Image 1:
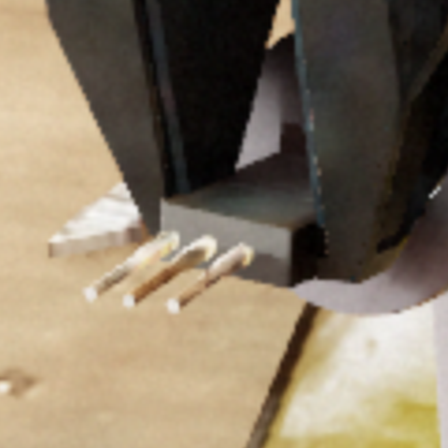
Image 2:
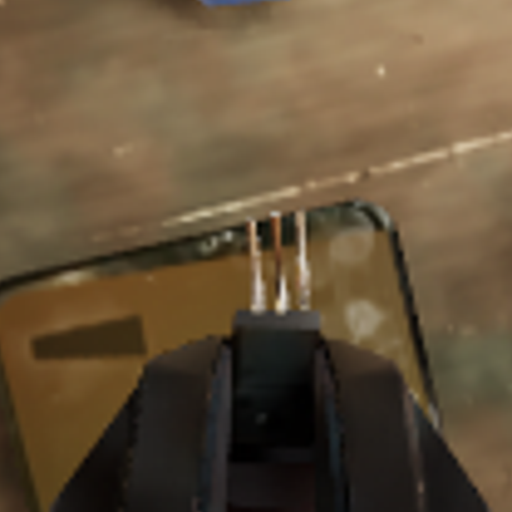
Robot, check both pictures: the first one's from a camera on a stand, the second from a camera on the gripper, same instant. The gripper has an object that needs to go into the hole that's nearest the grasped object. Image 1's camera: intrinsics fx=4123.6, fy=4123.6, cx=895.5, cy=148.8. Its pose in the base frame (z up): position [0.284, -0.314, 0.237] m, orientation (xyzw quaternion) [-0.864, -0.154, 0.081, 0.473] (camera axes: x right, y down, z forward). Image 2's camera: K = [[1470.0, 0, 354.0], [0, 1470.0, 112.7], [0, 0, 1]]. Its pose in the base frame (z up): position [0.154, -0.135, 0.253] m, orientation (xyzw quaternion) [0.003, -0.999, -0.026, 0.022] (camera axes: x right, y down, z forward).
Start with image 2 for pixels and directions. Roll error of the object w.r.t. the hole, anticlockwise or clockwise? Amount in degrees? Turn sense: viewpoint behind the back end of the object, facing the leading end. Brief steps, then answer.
Across its leading end, its midline runs from [221, 435] to [313, 436]
Matched to the hole, that would run from [221, 435] to [313, 437]
So it's rolled about 0°
Answer: 0 degrees

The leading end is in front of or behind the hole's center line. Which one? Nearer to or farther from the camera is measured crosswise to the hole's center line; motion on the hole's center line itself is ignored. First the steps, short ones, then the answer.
Image 2: leading end at [267, 436], hole at [268, 451]
Image 1: leading end at [345, 193], hole at [353, 169]
Let g be the gap along the axis, d the offset away from image 2's camera, and s the offset to the right in image 2
s ≈ -0.1 mm
In image 2 it looks 1.9 mm out along the axis: 0.8 g + 0.6 d = 1.9
In image 1 it looks 1.5 mm across the axis (down is positive): 0.87 d - 0.5 s = 1.5
Solving: g = 1.1 mm, d = 1.7 mm
Answer: Behind

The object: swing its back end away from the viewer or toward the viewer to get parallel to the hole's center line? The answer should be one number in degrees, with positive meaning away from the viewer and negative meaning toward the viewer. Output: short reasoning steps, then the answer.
If it were straight, the object would be seen about 54° from end-on
It's seen about 57° from end-on
Its back end leans 57 - 54 = 3° away from the viewer, so its leading end points toward the viewer
Answer: -3

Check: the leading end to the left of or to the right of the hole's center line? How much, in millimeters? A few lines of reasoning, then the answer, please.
Leading end at [267, 436], hole at [268, 451]
Gap along the axis ≈ 1.2 mm
Pushed straight in, it lands at [267, 443]
Its miss has a component of 0.9 px to the left
Scale that way ≈ 7.8 px/mm
Offset = 0.9 / 7.8 = 0.1 mm
Answer: Left, 0.1 mm

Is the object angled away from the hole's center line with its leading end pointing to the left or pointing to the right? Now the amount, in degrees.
Left, 1 degree

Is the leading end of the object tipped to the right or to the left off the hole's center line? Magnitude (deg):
Left, 1 degree
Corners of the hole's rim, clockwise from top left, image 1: [281, 121], [432, 153], [425, 218], [275, 185]
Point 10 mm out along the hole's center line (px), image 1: [292, 193]
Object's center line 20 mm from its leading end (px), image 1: [211, 257]
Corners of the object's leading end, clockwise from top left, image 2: [222, 425], [312, 427], [313, 446], [221, 445]
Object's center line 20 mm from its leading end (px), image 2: [272, 297]
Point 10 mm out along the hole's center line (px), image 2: [268, 385]
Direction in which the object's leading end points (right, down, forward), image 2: [-0.05, 0.93, 0.35]
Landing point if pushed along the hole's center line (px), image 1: [352, 190]
